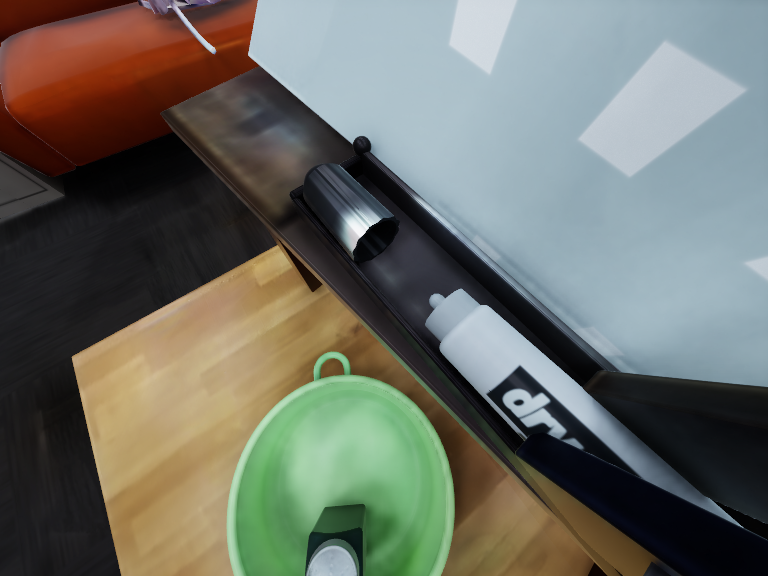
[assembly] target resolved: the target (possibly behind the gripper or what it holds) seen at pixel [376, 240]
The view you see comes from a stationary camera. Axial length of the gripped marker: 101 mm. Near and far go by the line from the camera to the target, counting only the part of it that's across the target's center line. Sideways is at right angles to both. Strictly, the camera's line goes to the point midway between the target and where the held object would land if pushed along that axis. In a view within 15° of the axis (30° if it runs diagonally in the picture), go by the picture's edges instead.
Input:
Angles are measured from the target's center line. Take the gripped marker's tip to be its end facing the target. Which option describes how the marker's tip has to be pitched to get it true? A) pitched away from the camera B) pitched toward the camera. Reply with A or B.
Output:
B
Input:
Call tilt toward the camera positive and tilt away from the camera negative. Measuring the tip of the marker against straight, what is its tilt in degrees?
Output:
-6°
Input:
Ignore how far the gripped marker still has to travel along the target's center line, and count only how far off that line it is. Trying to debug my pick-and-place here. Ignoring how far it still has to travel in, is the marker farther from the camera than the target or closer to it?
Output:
Farther
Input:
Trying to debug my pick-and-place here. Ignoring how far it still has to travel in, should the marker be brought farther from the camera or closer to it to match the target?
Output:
Closer
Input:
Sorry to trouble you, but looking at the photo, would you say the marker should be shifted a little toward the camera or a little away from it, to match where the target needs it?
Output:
toward
